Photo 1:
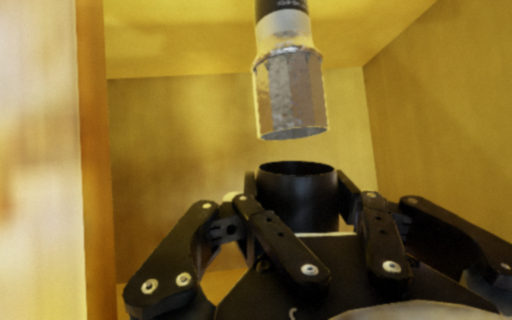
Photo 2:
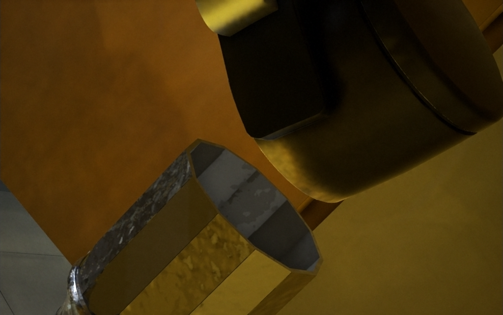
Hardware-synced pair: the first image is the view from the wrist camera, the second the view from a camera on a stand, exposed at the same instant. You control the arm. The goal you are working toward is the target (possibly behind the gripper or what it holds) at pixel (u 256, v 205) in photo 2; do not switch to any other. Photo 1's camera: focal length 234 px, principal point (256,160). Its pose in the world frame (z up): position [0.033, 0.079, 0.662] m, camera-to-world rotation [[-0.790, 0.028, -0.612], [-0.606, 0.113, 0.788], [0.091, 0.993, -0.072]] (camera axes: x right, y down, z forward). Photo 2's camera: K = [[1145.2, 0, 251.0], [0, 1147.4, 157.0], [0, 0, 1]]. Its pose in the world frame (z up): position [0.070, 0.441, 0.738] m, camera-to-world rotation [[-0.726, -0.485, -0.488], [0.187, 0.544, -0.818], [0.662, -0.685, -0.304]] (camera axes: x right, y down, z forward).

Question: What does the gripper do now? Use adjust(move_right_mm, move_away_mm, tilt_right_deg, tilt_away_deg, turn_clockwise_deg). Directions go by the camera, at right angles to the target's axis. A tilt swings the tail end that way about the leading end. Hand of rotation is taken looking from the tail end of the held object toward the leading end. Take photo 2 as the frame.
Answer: adjust(9.8, -1.4, -12, 9, 0)
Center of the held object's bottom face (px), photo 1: (295,166)
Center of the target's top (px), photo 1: (292,134)
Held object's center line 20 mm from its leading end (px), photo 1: (295,195)
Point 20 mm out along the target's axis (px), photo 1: (295,162)
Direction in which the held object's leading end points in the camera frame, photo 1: [-0.01, -0.98, -0.17]
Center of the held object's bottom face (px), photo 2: (288,120)
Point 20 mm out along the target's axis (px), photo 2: (306,155)
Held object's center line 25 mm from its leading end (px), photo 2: (362,72)
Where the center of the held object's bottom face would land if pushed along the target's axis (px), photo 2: (232,179)
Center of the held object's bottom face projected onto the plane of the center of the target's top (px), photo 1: (291,132)
